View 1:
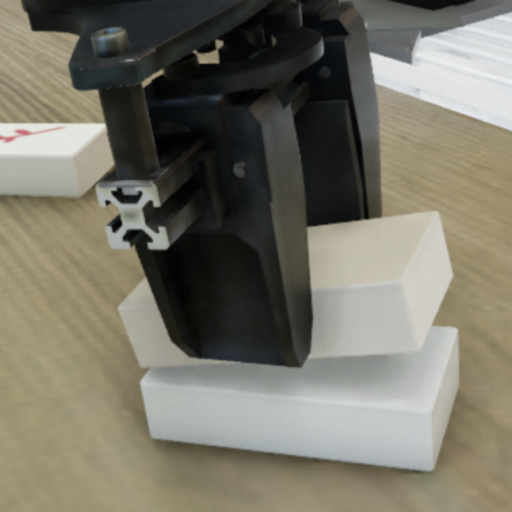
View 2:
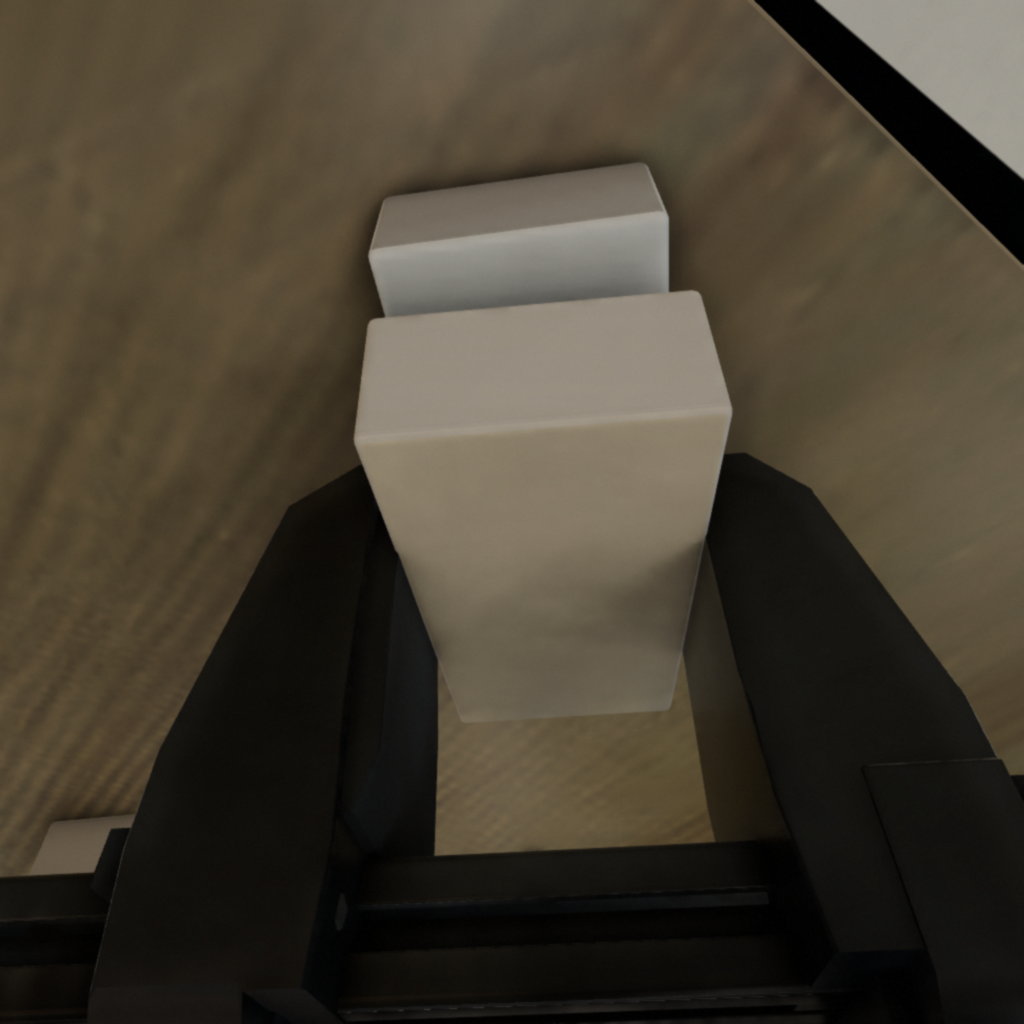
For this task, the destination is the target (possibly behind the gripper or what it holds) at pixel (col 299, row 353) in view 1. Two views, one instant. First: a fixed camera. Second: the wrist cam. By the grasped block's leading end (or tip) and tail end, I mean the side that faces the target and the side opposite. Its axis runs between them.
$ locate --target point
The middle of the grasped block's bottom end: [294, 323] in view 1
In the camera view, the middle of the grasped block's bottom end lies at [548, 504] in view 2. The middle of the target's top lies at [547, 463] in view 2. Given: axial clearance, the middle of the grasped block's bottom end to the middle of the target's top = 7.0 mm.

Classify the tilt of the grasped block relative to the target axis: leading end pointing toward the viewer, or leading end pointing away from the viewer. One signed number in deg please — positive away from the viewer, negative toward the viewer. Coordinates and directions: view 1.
-4
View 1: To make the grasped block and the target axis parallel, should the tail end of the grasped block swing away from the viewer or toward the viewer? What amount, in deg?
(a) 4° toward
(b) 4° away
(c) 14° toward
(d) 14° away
a
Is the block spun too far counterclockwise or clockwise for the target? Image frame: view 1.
Clockwise
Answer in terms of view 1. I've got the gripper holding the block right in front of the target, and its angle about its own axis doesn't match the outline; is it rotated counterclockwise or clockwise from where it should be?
It's rotated 3° clockwise from where it should be.
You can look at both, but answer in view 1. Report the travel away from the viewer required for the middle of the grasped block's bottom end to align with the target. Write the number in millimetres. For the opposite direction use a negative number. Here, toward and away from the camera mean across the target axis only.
-0.4
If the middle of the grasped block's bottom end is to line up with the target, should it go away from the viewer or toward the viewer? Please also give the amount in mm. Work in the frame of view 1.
Toward, 0.4 mm
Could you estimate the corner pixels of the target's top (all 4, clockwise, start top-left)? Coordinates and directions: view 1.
[191, 307], [459, 325], [434, 411], [137, 382]
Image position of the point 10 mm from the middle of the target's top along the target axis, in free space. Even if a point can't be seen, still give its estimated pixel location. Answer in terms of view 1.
[294, 311]
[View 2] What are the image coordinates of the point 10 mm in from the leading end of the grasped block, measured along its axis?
[553, 576]
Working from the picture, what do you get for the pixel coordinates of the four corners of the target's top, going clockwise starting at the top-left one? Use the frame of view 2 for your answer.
[362, 250], [672, 206], [670, 605], [468, 626]
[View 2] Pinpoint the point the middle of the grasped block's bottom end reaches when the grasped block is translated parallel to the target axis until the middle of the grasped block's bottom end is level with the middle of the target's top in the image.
[545, 467]
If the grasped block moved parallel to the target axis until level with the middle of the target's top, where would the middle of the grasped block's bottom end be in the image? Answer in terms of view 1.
[297, 352]
